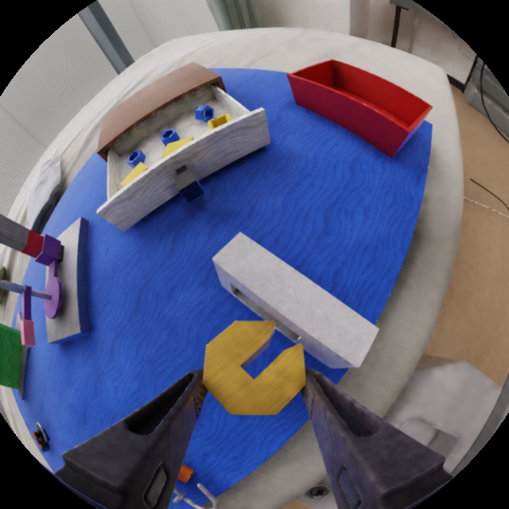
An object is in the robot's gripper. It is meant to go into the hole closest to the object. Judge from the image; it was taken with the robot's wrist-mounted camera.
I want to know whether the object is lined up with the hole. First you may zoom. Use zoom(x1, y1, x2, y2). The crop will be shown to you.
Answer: zoom(180, 240, 410, 470)
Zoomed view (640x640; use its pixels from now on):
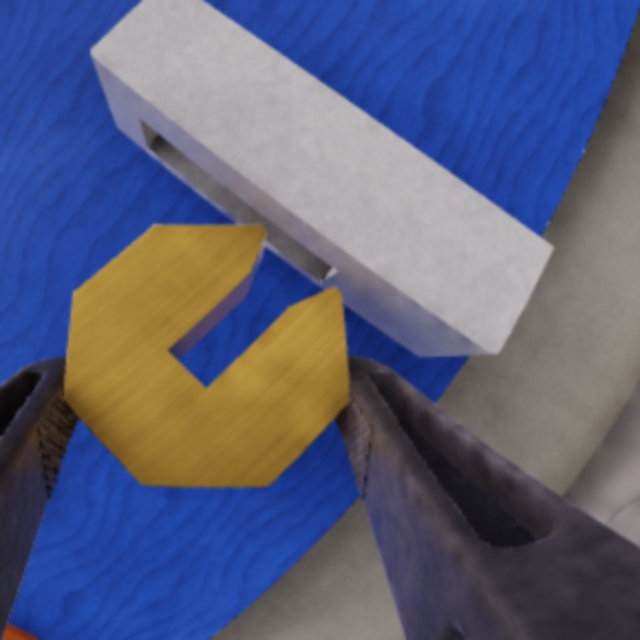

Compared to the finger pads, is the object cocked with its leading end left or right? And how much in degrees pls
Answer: Right, 45°

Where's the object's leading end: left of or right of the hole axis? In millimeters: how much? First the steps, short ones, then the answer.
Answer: Leading end at [295, 270], hole at [232, 204]
Gap along the axis ≈ 3.3 mm
Pushed straight in, it lands at [307, 256]
Its miss has a component of 90.3 px right
Scale that way ≈ 5.42 px/mm
Offset = 90.3 / 5.42 = 16.7 mm
So: Right, 16.7 mm

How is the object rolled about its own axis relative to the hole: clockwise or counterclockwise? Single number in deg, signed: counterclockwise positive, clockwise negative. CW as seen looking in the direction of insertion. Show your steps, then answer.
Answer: Across its leading end, its midline runs from [252, 233] to [341, 308]
Matched to the hole, that would run from [253, 230] to [339, 309]
So it's rolled about 8° counterclockwise
So: 8

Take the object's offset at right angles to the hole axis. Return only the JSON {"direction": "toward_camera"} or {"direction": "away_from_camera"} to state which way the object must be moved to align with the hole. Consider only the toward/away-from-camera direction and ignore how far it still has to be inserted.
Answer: {"direction": "away_from_camera"}

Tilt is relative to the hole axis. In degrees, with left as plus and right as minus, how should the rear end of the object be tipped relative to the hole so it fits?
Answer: -6°

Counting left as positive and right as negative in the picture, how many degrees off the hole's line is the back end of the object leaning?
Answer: 6°

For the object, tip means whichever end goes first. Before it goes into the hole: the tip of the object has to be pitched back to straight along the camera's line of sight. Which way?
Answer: Toward the lens

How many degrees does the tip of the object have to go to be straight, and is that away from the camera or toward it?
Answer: 6°, toward the camera
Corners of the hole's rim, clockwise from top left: [139, 118], [338, 271], [321, 282], [147, 146]
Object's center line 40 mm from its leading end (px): [127, 428]
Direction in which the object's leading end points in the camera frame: [0.71, -0.54, 0.46]
